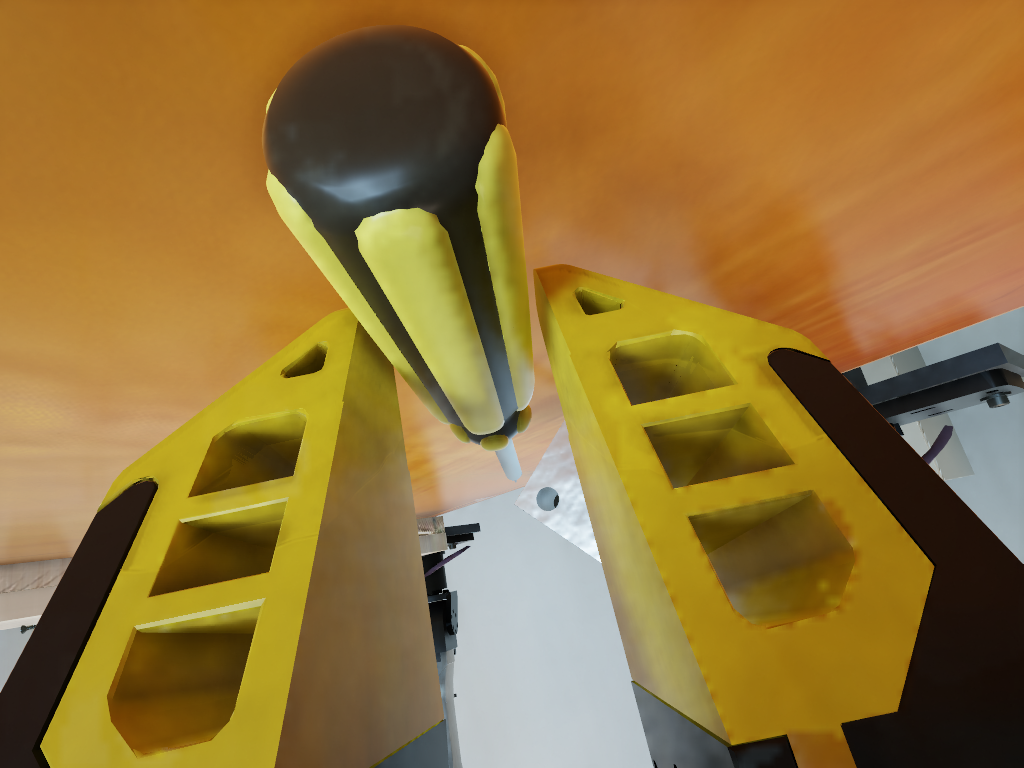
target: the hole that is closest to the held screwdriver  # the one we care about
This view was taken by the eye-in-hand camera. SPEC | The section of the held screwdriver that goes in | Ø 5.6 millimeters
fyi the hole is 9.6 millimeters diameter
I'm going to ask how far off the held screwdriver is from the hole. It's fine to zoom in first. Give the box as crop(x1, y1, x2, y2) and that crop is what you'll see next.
crop(490, 430, 600, 540)
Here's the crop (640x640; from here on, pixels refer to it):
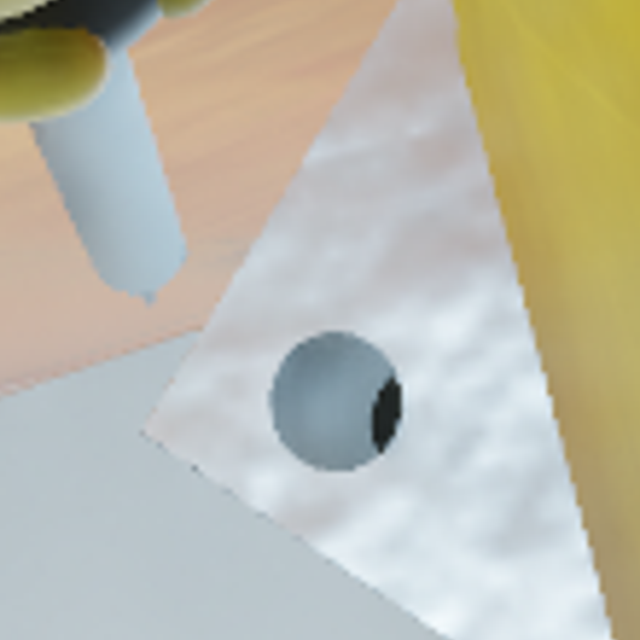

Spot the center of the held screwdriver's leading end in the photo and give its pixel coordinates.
(151, 287)

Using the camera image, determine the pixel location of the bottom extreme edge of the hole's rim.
(336, 472)

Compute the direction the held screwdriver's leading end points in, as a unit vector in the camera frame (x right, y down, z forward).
[0.08, 0.34, 0.94]

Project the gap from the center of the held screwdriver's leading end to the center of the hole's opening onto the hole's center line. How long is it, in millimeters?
Can't tell exactly when looking along the axis: about 10 to 34 mm. A side view would settle it.

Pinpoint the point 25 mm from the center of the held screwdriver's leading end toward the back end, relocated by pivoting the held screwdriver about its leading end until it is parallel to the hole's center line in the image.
(20, 247)

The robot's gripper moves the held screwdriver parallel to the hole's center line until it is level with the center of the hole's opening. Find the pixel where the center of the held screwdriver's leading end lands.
(272, 324)

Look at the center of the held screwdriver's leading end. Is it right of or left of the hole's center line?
Left

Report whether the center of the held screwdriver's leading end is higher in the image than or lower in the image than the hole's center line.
Higher

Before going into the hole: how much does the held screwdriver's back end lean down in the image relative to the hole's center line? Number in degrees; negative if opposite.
-5.2

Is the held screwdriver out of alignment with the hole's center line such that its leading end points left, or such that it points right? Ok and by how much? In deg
12.7° left

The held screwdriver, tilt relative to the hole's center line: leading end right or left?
Left

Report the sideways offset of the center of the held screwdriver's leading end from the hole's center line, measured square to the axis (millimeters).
7.0
